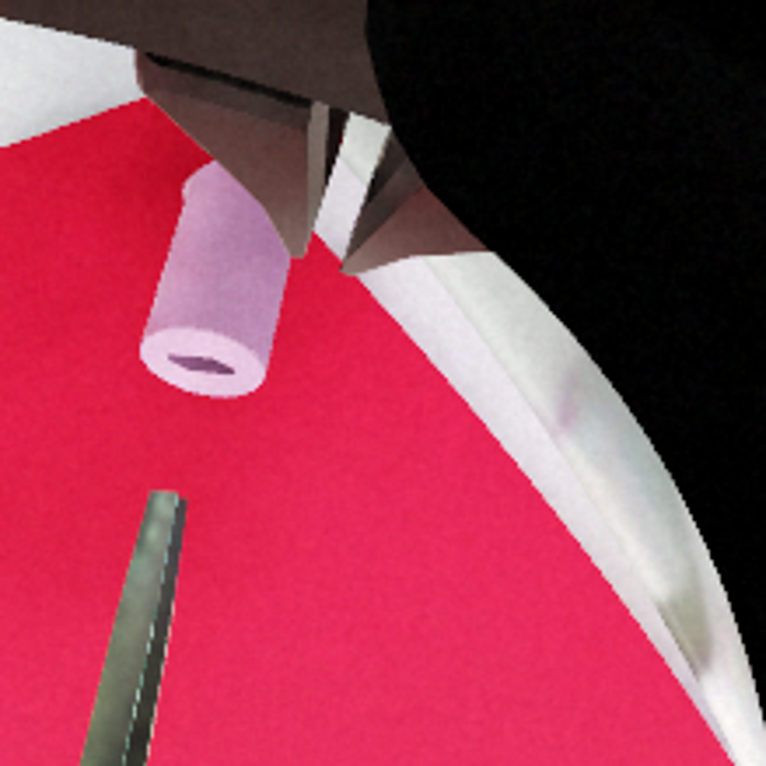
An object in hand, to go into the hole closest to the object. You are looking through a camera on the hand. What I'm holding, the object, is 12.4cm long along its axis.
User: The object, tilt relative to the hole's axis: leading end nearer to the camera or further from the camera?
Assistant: Further
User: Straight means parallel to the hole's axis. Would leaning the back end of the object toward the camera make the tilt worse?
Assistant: Yes
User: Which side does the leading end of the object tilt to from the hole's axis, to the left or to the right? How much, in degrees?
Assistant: Left, 2°
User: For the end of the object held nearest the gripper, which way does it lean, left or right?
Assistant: right
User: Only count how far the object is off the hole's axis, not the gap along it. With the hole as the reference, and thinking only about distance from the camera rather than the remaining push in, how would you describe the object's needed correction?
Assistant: Closer to the camera
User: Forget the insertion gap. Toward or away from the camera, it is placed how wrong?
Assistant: Too far away from the camera
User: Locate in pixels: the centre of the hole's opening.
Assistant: (201, 364)
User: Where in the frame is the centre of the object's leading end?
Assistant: (169, 494)
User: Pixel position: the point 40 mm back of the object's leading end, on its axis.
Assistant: (124, 708)
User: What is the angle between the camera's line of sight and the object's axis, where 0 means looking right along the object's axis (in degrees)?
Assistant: 56°
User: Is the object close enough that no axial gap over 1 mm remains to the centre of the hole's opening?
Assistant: No
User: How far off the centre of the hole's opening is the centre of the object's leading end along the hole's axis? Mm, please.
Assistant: 23.7 mm
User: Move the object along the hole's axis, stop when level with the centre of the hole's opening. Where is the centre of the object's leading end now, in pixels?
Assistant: (199, 377)
